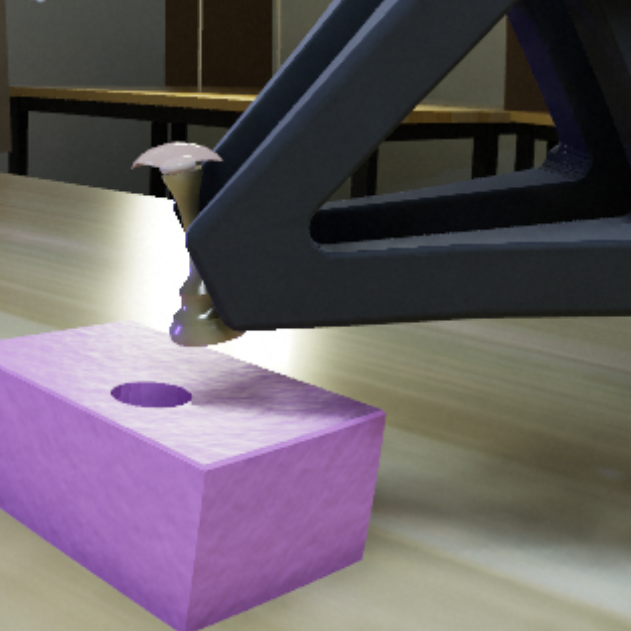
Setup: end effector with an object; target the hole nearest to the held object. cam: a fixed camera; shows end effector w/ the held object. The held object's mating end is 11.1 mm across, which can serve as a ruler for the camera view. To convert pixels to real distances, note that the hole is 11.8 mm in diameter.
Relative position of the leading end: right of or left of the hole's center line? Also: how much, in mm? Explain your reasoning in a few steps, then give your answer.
Leading end at (211, 333), hole at (151, 394)
Gap along the axis ≈ 10.5 mm
Pushed straight in, it lands at (204, 407)
Its miss has a component of 54.4 px right
Scale that way ≈ 7.04 px/mm
Offset = 54.4 / 7.04 = 7.7 mm
Answer: Right, 7.7 mm
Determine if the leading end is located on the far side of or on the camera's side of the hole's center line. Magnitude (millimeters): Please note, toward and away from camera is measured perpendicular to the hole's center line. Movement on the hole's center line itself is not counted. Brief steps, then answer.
Leading end at (211, 333), hole at (151, 394)
Gap along the axis ≈ 10.5 mm
Pushed straight in, it lands at (204, 407)
Its miss has a component of 9.0 px towards the camera
Scale that way ≈ 2.3 px/mm
Offset = 9.0 / 2.3 = 3.9 mm
Answer: Camera's side, 3.9 mm
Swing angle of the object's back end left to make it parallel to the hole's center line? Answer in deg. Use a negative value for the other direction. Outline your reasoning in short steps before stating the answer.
Leading end at (211, 333)
20 mm back along its center line: (185, 189)
If it were straight, that would be at (219, 186)
The difference has a component of 33.9 px left
At about 7.5 px/mm, that's 33.9 / 7.5 = 4.5 mm
Its back end leans asin(4.5 / 20) = 13° that way, so its leading end points right
Answer: -13
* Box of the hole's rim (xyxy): [110, 381, 191, 408]
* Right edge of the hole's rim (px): (192, 397)
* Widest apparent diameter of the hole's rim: 82 px
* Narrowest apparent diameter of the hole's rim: 26 px
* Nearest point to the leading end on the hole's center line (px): (156, 323)
